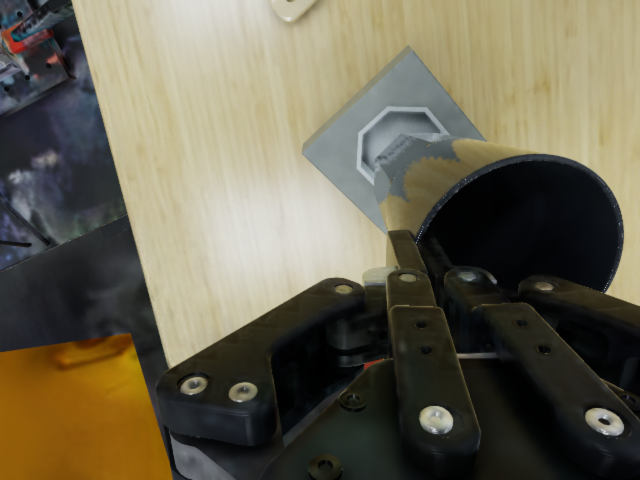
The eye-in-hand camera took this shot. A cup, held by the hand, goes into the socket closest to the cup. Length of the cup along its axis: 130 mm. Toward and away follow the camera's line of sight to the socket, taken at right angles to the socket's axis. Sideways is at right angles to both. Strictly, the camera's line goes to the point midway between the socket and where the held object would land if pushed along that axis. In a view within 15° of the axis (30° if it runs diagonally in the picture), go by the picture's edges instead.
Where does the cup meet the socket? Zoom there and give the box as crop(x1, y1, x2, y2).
crop(250, 50, 600, 400)
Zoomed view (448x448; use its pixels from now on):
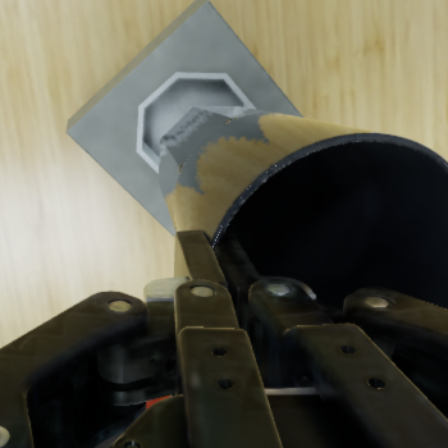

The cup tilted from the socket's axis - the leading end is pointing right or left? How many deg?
10° left

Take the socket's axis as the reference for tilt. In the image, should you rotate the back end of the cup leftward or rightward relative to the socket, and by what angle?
Leftward, 10°

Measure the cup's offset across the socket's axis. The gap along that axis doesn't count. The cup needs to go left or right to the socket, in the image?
Left

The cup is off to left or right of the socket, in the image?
Right

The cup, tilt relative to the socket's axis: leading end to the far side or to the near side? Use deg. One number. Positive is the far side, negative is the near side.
6

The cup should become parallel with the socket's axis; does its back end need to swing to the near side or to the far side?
far side

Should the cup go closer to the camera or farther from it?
Closer
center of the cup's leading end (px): (210, 159)
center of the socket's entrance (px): (194, 130)
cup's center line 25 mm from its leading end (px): (226, 173)
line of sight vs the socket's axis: 23°
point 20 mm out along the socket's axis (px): (200, 145)
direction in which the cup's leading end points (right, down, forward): [-0.09, -0.38, 0.92]
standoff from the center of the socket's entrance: 25 mm
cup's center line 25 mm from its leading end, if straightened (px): (218, 182)
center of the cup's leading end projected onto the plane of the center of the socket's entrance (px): (202, 138)
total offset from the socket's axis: 6 mm
